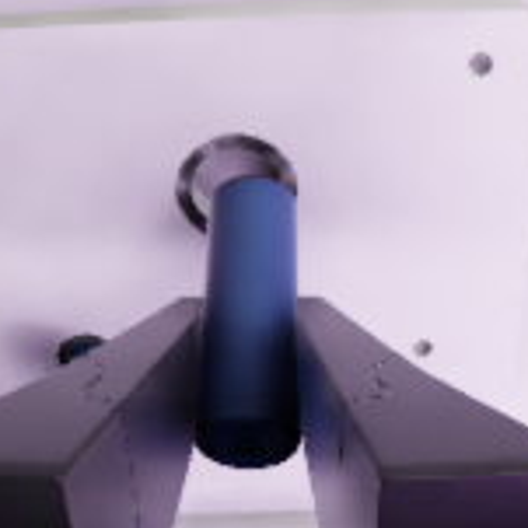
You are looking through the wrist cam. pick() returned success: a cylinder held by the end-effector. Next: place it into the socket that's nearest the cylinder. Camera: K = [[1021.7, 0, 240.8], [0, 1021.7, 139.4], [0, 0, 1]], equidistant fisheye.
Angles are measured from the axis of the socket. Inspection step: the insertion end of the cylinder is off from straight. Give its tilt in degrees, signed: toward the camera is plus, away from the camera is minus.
18.1°

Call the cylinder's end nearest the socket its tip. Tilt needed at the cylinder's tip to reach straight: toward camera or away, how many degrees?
Away, 18.1°

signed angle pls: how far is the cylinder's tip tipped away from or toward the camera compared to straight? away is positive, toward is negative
-18.1°

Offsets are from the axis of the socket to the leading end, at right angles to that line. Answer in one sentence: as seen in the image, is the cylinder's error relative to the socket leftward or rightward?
Its error is rightward.
